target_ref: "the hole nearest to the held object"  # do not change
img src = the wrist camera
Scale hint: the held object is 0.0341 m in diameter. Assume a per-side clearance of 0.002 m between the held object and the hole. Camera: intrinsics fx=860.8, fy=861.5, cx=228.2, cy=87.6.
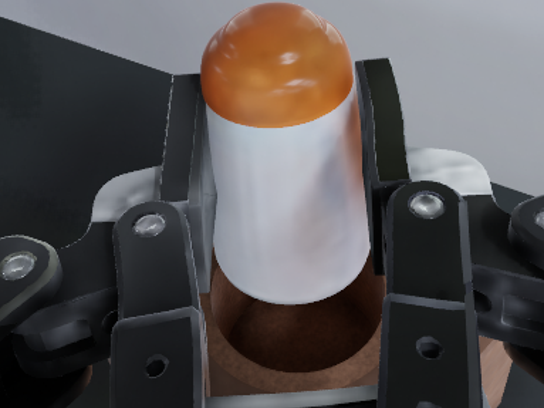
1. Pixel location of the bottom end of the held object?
[292, 251]
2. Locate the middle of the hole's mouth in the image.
[297, 290]
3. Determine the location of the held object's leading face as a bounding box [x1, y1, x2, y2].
[221, 200, 365, 308]
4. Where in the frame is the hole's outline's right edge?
[385, 284]
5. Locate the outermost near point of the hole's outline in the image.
[304, 372]
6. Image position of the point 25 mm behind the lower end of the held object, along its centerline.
[284, 166]
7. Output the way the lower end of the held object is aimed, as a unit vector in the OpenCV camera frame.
[0.11, 0.80, 0.58]
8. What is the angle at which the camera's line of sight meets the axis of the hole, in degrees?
31
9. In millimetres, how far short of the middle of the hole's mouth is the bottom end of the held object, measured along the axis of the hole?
4.1 mm
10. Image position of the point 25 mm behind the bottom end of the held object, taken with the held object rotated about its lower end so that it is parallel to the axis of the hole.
[287, 181]
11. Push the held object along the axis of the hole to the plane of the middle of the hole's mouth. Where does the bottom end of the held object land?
[293, 261]
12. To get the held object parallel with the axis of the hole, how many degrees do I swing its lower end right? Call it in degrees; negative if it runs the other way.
0
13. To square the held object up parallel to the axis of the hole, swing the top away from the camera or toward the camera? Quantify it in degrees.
10° toward
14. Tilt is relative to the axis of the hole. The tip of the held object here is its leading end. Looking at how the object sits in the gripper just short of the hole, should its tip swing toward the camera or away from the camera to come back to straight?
Its tip should swing 10° away from the camera.
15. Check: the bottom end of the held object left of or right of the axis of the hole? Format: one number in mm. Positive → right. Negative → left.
-0.2
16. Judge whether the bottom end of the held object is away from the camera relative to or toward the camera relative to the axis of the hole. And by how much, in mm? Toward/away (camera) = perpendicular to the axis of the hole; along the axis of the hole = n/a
7.4 mm away
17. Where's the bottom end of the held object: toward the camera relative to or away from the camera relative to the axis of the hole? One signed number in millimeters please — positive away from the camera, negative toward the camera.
7.4
